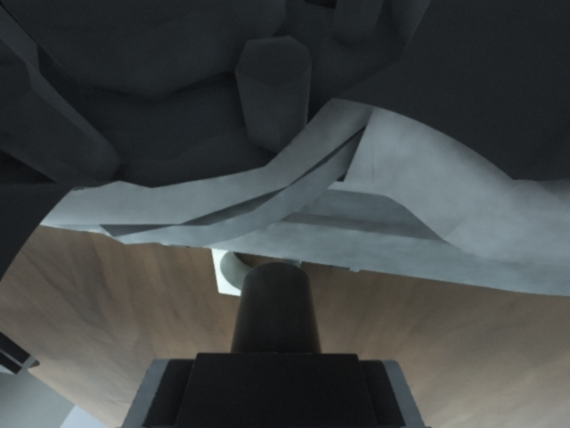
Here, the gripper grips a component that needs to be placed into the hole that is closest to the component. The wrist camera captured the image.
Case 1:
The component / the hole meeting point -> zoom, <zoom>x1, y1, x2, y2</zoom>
<zoom>130, 178, 380, 428</zoom>
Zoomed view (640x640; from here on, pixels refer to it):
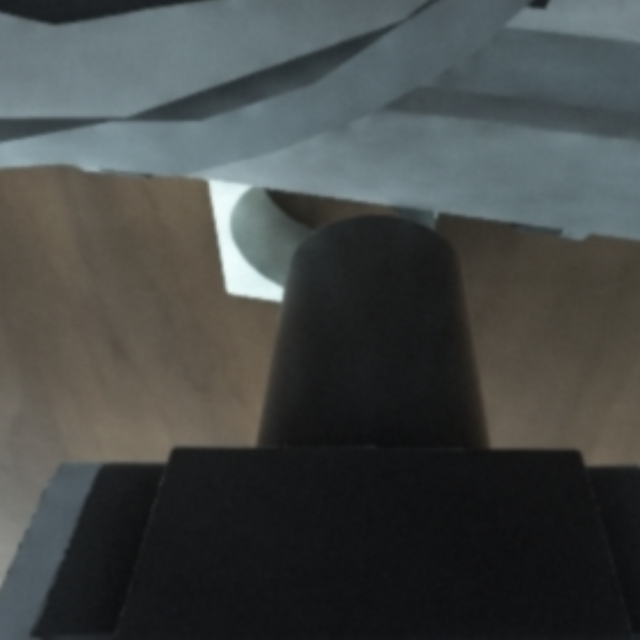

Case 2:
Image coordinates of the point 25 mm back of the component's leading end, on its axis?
x=374, y=394

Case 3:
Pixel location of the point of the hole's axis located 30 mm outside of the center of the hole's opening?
x=283, y=376

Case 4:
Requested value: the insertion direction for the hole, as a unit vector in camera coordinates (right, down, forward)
[0.13, -0.59, 0.80]

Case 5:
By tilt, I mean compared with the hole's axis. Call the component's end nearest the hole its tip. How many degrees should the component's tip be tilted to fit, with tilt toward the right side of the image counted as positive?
7°

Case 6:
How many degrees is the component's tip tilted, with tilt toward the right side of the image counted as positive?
-7°

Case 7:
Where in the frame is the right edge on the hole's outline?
x=413, y=266

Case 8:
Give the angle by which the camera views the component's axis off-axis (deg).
47 degrees

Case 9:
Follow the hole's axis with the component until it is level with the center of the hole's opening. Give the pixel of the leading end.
x=382, y=246

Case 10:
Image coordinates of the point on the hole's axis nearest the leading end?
x=311, y=278

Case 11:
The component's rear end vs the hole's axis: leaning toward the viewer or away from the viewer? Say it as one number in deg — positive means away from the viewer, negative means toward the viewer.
-9

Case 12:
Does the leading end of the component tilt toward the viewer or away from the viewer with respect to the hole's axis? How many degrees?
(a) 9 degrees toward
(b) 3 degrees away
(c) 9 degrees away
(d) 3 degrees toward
c

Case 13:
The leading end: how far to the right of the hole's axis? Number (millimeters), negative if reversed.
12.8

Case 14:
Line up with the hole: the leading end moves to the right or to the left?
Left

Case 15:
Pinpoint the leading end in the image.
x=375, y=281

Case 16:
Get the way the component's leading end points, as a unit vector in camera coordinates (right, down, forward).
[-0.02, -0.49, 0.87]

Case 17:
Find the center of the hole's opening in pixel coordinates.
x=321, y=244

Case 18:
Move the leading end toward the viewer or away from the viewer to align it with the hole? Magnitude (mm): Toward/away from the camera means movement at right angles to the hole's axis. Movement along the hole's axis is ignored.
Away, 4.0 mm

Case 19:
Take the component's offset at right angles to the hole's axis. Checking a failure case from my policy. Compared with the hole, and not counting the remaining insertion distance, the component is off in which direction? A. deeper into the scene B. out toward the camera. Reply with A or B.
B

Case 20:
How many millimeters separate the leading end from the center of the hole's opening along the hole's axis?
8.9 mm
